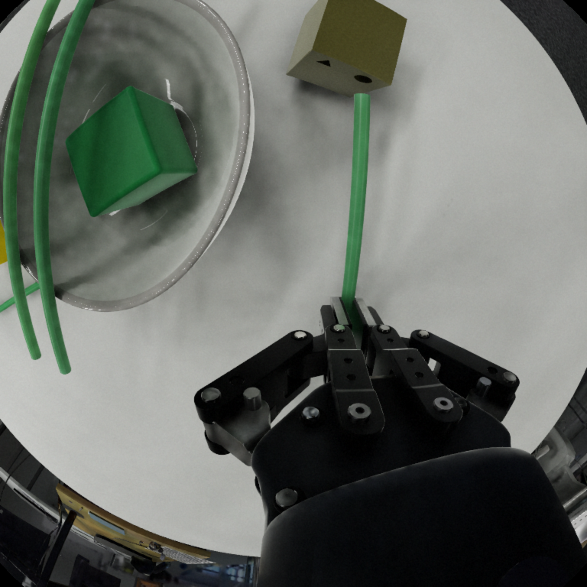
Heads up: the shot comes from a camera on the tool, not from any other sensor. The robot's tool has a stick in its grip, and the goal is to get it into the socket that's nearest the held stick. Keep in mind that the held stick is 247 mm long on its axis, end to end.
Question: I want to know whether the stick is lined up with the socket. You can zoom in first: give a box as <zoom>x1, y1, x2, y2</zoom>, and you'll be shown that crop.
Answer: <zoom>320, 50, 420, 150</zoom>
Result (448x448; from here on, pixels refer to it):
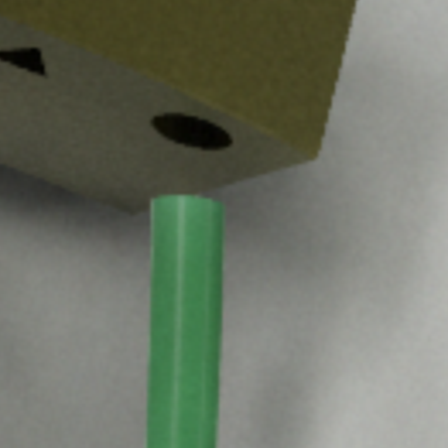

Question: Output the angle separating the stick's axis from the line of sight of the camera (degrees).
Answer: 77

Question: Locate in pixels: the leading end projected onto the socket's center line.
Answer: x=173, y=200

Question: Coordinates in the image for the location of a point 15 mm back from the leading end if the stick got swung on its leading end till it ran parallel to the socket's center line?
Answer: x=155, y=322

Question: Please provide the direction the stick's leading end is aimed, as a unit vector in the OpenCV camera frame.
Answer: [0.01, -0.87, -0.49]

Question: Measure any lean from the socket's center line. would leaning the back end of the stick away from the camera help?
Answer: no

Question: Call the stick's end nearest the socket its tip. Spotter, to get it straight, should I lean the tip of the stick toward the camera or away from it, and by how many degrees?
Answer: Away from the camera, 7°

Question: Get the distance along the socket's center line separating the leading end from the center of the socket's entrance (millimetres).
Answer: 9.2

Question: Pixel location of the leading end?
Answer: x=188, y=203

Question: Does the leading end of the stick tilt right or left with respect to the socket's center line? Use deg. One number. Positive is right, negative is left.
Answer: -13

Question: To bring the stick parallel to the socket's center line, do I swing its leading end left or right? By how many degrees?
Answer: 13° right

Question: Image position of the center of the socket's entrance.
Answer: x=191, y=131

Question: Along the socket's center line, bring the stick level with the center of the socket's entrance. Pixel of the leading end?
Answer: x=207, y=134
